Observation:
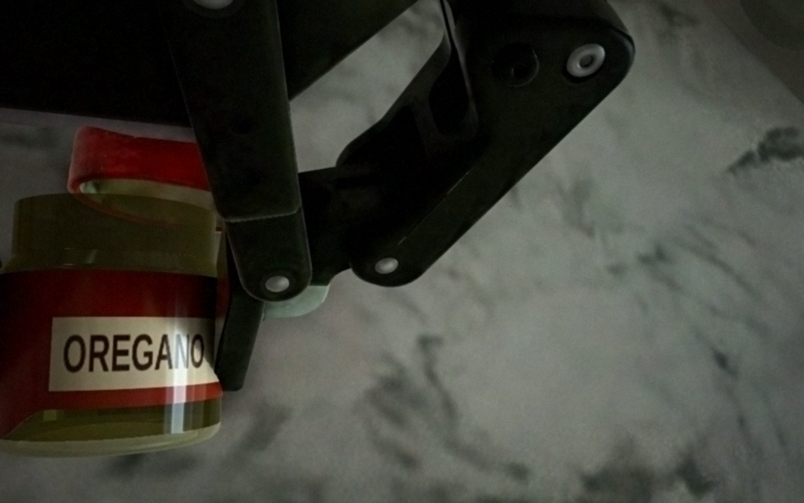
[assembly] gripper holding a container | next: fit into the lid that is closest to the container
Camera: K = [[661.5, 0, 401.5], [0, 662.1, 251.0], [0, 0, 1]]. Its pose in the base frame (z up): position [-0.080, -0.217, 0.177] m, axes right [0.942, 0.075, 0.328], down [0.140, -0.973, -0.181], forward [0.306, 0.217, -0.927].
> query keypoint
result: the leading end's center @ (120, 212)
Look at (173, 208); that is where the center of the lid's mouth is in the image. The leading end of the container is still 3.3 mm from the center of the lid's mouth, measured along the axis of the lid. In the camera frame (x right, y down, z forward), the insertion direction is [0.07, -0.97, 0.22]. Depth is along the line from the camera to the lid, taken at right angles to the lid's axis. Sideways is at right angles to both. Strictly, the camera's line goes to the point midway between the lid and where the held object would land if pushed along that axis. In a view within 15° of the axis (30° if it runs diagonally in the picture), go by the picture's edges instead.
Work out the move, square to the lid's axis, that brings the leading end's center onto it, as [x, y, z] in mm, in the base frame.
[10.5, 0.0, -1.9]
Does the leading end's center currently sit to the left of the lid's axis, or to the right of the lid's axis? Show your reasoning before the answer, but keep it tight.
Leading end at (120, 212), lid at (173, 208)
Gap along the axis ≈ 3.3 mm
Pushed straight in, it lands at (123, 198)
Its miss has a component of 50.9 px left
Scale that way ≈ 4.82 px/mm
Offset = 50.9 / 4.82 = 10.6 mm
Answer: left
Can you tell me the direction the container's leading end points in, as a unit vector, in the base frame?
[-0.12, 0.99, 0.05]
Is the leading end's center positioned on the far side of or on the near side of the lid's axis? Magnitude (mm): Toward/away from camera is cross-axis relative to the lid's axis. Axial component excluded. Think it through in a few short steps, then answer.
Leading end at (120, 212), lid at (173, 208)
Gap along the axis ≈ 3.3 mm
Pushed straight in, it lands at (123, 198)
Its miss has a component of 1.3 px to the near side
Scale that way ≈ 1.09 px/mm
Offset = 1.3 / 1.09 = 1.2 mm
Answer: near side, 1.2 mm
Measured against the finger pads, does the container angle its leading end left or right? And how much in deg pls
left, 1°
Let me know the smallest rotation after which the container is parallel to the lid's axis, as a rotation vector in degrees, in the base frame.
[-3, 0, -7]
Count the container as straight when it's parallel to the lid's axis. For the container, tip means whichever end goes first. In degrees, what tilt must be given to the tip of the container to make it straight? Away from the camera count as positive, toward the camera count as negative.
+3°
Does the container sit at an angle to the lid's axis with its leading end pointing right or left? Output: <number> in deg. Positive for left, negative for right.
7
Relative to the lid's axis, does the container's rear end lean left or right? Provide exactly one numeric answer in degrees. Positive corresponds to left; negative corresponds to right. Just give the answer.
-7
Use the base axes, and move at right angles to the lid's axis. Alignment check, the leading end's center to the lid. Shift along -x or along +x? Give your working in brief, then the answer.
Move right ≈ 10.6 mm, along [1.00, 0.00, -0.06]
Move to the far side ≈ 1.2 mm, along [-0.06, 0.00, -1.00]
x: 10.6 × 1.0 + 1.2 × -0.06 = 10.5 mm
Answer: +x
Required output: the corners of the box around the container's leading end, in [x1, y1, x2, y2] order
[14, 192, 216, 228]
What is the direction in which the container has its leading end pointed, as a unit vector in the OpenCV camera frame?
[-0.02, -0.99, 0.13]
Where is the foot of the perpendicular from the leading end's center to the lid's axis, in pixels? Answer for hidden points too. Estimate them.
(170, 222)
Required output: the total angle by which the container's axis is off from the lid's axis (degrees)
7°
